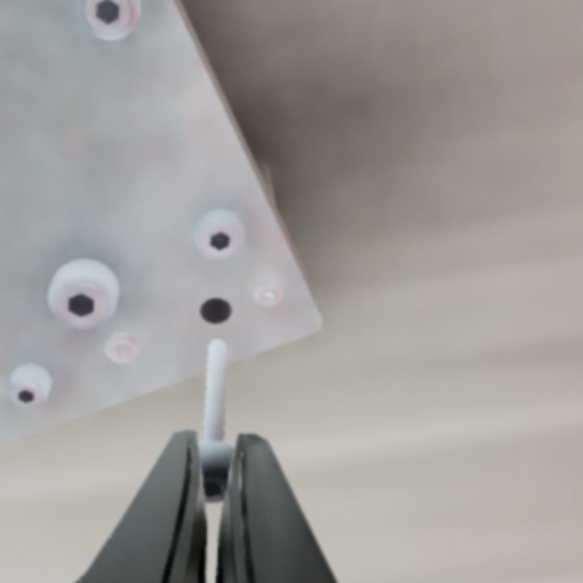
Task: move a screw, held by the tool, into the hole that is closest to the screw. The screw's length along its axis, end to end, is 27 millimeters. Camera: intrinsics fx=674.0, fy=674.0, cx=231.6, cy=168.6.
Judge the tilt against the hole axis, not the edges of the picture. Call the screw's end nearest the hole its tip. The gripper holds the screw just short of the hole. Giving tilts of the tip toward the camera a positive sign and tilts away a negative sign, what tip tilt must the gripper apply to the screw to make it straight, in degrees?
-5°
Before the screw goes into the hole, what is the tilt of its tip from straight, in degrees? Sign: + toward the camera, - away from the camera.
+5°
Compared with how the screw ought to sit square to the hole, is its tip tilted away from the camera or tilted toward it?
Toward it
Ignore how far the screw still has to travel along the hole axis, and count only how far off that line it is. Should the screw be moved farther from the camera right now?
Yes
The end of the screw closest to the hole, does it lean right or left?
It leans right.
